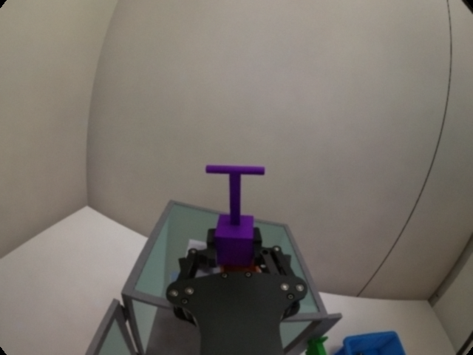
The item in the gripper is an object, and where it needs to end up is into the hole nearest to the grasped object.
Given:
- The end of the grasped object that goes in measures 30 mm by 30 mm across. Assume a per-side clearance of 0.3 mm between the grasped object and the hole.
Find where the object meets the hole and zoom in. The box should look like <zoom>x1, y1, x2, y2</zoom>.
<zoom>160, 150, 350, 340</zoom>
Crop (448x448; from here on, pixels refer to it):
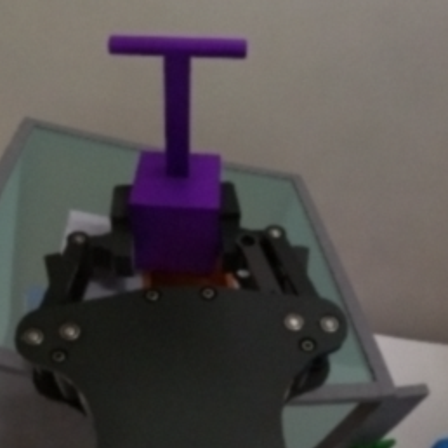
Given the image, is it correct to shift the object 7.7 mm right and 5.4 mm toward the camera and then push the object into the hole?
Not yet. Swing the object's top 13 deg right and 10 deg away from the camera, pivoting on its bottom. Roll it 7 deg counterclockwise, as seen from its top. Then make that move, and guide it straight in.
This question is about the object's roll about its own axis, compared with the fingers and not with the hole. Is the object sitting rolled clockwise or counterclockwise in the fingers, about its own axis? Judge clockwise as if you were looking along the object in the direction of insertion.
Clockwise
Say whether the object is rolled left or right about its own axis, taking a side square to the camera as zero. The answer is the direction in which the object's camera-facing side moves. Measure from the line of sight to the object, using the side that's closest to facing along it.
Left
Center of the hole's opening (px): (188, 270)
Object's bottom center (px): (177, 243)
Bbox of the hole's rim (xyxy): [150, 239, 231, 303]
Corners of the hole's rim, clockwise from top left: (150, 239), (220, 249), (231, 303), (150, 293)
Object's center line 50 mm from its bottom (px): (177, 139)
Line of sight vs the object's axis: 43 deg
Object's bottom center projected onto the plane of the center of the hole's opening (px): (173, 255)
